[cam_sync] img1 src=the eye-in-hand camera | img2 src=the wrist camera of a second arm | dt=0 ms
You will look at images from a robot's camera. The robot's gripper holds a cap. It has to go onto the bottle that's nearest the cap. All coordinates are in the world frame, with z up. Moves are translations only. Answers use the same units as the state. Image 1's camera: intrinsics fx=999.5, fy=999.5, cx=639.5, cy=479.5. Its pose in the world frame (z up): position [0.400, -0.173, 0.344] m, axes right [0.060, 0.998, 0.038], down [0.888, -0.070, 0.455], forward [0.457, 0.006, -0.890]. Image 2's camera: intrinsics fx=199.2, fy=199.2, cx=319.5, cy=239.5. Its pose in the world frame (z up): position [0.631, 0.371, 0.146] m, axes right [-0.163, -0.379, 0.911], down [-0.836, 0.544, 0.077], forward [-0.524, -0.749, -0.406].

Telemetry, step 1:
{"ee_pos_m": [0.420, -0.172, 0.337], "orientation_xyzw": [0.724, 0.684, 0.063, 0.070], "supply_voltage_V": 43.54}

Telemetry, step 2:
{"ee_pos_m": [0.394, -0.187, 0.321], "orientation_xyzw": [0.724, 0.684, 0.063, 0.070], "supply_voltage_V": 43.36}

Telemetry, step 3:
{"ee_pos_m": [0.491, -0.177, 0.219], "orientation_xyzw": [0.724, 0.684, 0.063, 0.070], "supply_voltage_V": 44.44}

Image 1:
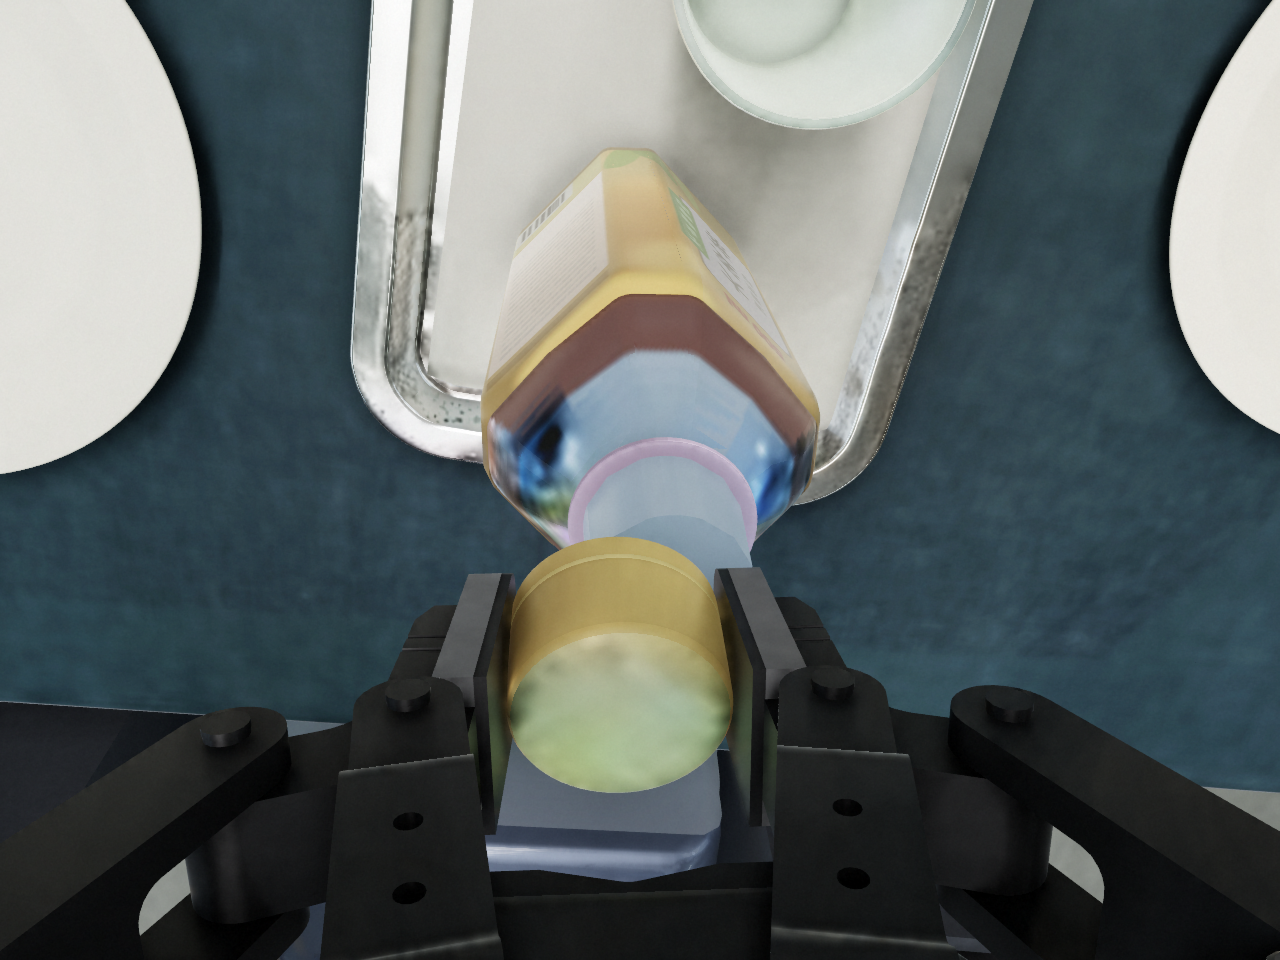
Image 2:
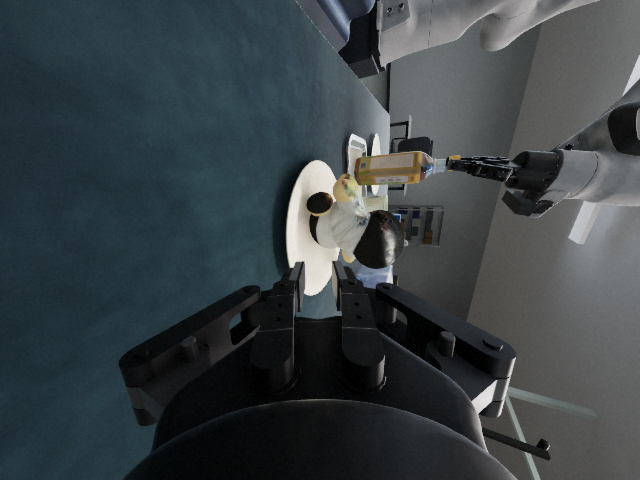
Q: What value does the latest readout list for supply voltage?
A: 44.44 V
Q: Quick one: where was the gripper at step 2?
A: [0.394, -0.187, 0.321]
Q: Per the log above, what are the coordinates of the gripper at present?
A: [0.491, -0.177, 0.219]
